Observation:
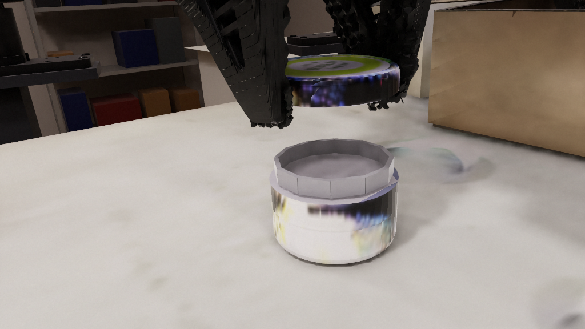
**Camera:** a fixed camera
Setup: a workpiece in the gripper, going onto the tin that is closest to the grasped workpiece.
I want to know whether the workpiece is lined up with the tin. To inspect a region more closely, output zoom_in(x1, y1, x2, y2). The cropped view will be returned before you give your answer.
zoom_in(210, 10, 440, 240)
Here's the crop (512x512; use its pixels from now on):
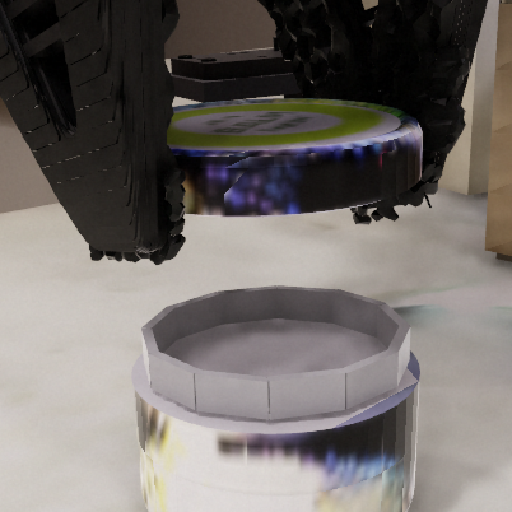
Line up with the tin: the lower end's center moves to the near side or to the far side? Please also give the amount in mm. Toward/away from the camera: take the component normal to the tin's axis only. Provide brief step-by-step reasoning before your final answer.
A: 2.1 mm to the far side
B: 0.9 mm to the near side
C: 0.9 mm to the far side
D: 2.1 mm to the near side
Lower end at (259, 176), tin at (273, 326)
Gap along the axis ≈ 19.7 mm
Pushed straight on, it lands at (263, 321)
Its miss has a component of 5.4 px to the far side
Scale that way ≈ 2.61 px/mm
Offset = 5.4 / 2.61 = 2.1 mm
Answer: D
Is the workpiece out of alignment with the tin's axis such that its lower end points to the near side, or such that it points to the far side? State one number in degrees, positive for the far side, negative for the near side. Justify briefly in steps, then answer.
Lower end at (259, 176)
10 mm back along its center line: (258, 95)
If it were straight, that would be at (257, 95)
The difference has a component of 0.2 px to the near side
At about 0.97 px/mm, that's 0.2 / 0.97 = 0.2 mm
Its top leans asin(0.2 / 10) = 1° that way, so its lower end points to the far side
Answer: 1
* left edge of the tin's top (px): (140, 329)
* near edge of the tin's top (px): (275, 380)
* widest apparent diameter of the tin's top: 267 px
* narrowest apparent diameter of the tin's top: 94 px
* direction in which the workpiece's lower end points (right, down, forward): [0.05, 0.92, 0.38]
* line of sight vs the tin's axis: 69°
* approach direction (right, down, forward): [0.06, 0.93, 0.37]
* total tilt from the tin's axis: 1°
